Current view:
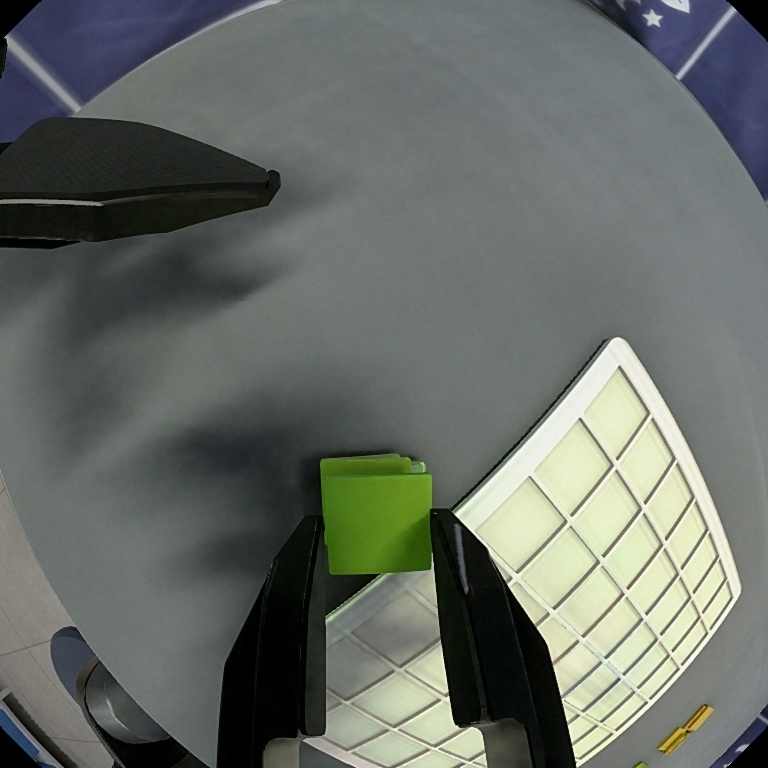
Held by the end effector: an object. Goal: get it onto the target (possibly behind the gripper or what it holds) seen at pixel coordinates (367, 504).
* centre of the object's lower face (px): x=378, y=523
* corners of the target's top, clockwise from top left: x=319, y=460, x=411, y=457, x=412, y=542, x=324, y=546
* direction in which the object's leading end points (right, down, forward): [-0.07, 0.06, 1.00]
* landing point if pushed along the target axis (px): x=376, y=508
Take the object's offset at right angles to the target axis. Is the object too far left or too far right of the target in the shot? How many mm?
Right, 2.5 mm
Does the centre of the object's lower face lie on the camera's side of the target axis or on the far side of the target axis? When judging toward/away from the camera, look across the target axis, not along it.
far side
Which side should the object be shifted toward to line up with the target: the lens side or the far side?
the lens side
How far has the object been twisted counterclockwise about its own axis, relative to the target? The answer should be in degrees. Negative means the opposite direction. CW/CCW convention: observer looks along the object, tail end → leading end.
-0.4
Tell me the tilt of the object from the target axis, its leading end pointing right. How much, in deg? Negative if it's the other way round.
0.2
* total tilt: 0.4 degrees
